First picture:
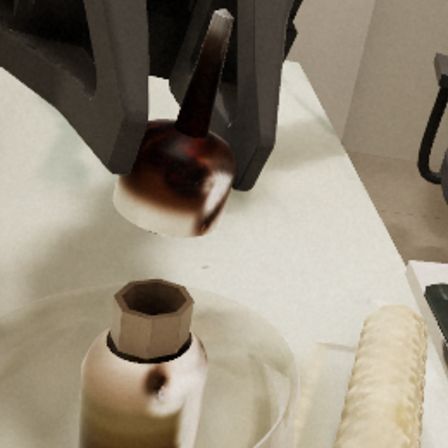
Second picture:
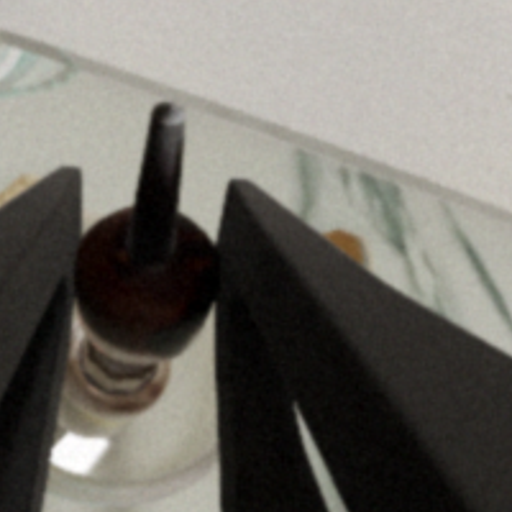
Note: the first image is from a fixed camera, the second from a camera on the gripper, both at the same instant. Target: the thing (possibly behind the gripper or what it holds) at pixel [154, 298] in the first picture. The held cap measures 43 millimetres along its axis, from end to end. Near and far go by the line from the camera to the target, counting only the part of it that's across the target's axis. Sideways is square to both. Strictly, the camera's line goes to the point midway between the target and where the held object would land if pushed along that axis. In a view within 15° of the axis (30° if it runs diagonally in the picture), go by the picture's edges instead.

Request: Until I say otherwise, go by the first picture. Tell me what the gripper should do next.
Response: Tilt the held cap's back end 7° left and 3° away from the camera, pivoting on its lower end. Then slide it straight on.
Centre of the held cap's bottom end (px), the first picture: (167, 213)
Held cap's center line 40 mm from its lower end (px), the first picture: (221, 26)
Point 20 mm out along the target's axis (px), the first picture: (165, 217)
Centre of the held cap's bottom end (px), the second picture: (141, 308)
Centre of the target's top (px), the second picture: (126, 343)
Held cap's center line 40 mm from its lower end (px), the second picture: (166, 129)
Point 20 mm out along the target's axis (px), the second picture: (142, 309)
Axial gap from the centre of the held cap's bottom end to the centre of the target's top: 20.9 mm
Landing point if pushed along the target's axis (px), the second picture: (124, 344)
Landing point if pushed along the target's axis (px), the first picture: (156, 297)
